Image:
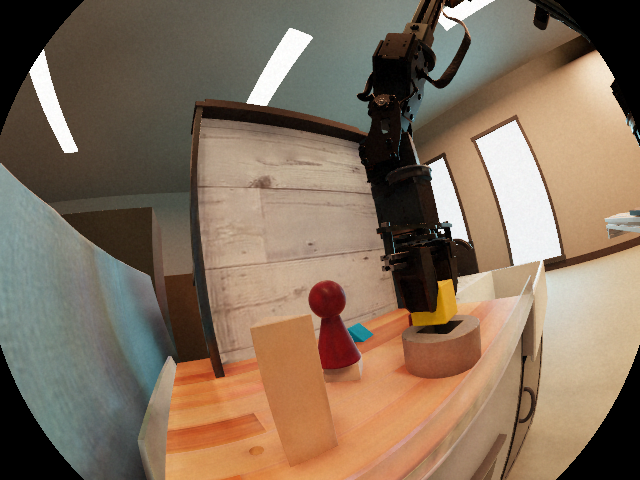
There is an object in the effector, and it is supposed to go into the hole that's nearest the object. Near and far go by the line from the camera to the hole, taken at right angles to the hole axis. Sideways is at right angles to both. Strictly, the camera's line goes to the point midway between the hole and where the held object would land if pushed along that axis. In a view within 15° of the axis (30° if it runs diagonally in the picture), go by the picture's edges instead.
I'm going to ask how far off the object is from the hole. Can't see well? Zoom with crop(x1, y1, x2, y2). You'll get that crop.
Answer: crop(380, 270, 490, 380)
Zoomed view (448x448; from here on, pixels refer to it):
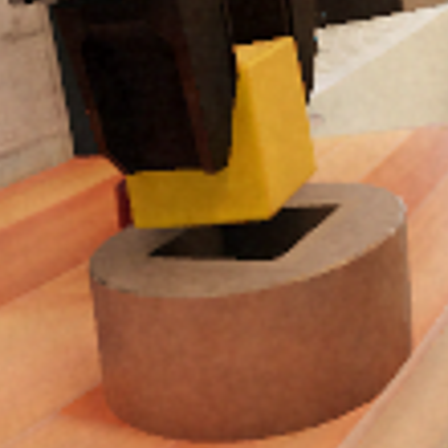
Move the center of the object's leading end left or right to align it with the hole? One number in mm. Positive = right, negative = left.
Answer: +2.5
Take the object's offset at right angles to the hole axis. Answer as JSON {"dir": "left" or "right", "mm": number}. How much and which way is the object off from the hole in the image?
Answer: {"dir": "left", "mm": 2.5}
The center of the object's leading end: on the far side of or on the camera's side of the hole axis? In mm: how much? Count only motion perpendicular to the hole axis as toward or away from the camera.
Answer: Can't tell exactly from this view: probably between 0.0 mm and 12.0 mm to the far side. A closer look or another angle would help.
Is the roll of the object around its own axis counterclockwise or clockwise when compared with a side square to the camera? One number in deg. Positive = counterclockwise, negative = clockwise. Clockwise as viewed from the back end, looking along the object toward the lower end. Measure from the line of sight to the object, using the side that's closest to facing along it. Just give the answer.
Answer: -25
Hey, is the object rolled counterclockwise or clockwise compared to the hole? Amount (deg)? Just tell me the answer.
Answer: 7 degrees counterclockwise
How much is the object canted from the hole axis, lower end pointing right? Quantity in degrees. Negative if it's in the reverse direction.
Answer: +1
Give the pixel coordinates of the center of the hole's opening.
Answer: (245, 231)
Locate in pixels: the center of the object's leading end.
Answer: (229, 202)
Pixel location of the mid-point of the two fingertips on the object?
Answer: (215, 150)
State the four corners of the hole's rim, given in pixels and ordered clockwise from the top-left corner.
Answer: (142, 257), (219, 208), (342, 204), (277, 260)
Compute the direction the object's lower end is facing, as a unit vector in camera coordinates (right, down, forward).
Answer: [0.20, 0.96, -0.18]
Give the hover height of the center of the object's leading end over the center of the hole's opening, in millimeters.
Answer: 6.3
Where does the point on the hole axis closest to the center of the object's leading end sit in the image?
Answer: (242, 201)
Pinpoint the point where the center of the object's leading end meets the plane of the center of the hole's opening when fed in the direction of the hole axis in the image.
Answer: (233, 231)
